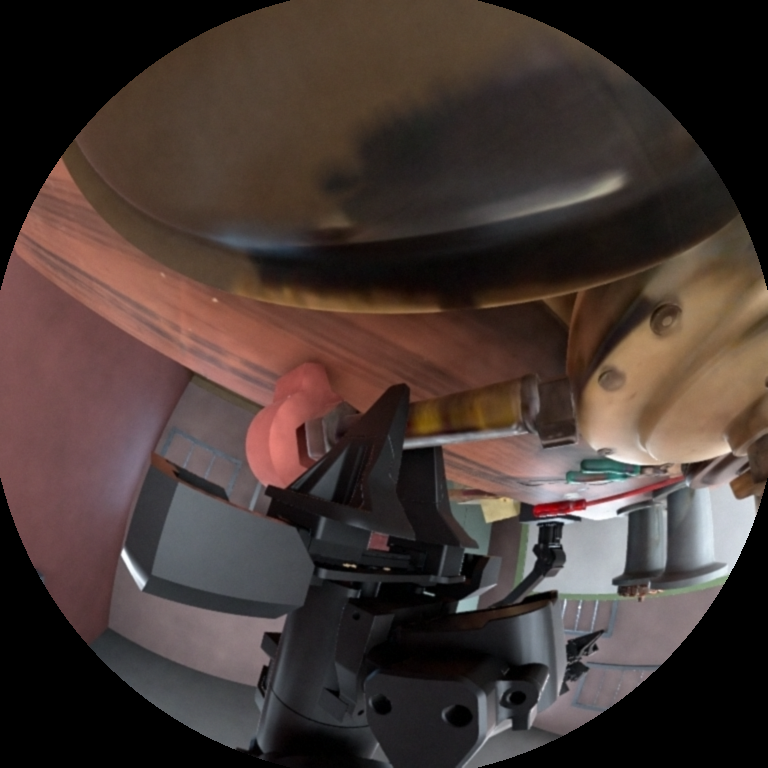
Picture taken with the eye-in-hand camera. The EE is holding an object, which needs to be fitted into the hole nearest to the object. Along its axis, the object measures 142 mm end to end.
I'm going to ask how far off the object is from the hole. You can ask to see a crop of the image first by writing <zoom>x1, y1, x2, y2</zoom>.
<zoom>260, 230, 580, 550</zoom>
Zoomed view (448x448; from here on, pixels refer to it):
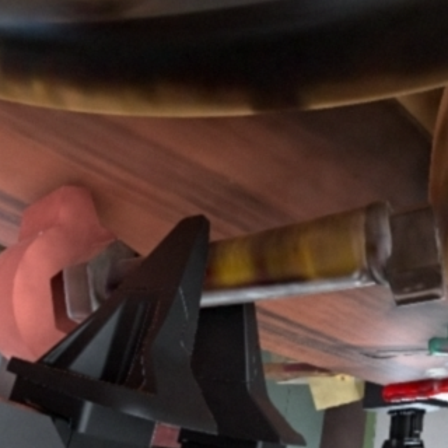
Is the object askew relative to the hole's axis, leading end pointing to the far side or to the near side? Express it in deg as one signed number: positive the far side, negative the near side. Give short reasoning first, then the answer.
If it were straight, the object would be seen about 35° from end-on
It's seen about 39° from end-on
Its tail end leans 39 - 35 = 4° to the far side, so its leading end points to the near side
So: -4
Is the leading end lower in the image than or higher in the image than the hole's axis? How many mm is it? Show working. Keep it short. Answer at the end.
Leading end at (96, 290), hole at (88, 300)
Gap along the axis ≈ 4.0 mm
Pushed straight in, it lands at (92, 291)
Its miss has a component of 8.6 px toward the top of the picture
Scale that way ≈ 2.1 px/mm
Offset = 8.6 / 2.1 = 4.1 mm
So: 4.1 mm higher
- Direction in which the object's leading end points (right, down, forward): [-0.76, 0.22, 0.61]
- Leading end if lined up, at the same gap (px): (93, 299)
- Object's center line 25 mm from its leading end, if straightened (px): (130, 285)
